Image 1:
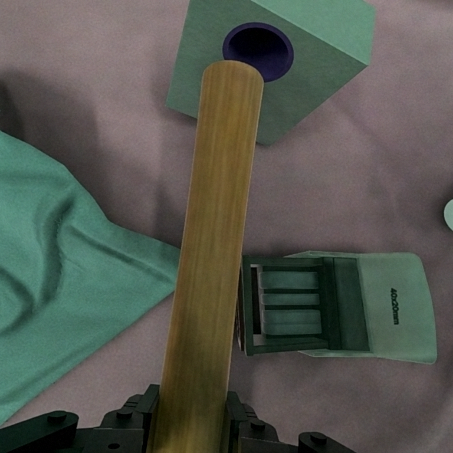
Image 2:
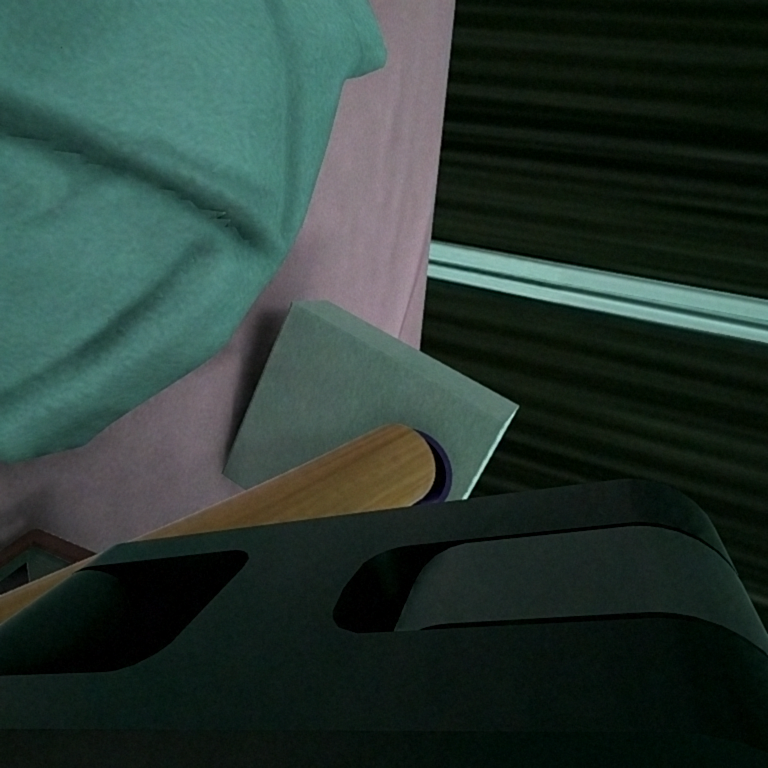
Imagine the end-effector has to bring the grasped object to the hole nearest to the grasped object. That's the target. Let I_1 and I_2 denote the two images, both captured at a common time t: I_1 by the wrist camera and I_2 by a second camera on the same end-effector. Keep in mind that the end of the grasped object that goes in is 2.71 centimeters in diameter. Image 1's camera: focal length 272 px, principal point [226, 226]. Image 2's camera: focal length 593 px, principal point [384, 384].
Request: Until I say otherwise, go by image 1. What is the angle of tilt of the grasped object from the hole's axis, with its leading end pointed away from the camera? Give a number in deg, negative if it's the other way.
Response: -10
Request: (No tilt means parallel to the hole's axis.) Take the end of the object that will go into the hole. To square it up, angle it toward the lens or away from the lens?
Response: Away from the lens
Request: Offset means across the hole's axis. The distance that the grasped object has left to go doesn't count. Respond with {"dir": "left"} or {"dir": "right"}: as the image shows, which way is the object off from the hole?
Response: {"dir": "left"}
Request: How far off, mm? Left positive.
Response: 8.4 mm
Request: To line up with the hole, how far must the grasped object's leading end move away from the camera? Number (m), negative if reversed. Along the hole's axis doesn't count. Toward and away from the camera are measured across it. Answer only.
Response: 0.0005
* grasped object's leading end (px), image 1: [233, 77]
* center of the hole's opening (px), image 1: [257, 56]
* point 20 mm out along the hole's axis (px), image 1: [249, 94]
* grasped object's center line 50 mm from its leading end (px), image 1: [219, 189]
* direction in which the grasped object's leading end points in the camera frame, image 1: [0.13, -0.99, 0.02]
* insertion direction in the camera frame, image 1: [0.20, -0.96, 0.20]
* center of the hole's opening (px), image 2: [407, 472]
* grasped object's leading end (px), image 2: [400, 461]
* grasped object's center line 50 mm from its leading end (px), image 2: [306, 516]
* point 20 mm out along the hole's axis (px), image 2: [388, 489]
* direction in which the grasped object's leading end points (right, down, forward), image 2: [0.52, -0.18, 0.84]
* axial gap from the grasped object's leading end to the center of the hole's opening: 0.0142 m
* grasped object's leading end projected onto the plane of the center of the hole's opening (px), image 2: [413, 451]
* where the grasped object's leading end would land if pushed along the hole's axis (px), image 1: [239, 50]
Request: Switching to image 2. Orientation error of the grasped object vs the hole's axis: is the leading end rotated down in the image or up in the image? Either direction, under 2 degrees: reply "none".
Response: up
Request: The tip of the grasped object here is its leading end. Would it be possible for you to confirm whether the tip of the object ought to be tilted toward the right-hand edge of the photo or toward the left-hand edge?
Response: It ought to be tilted toward the left-hand edge.
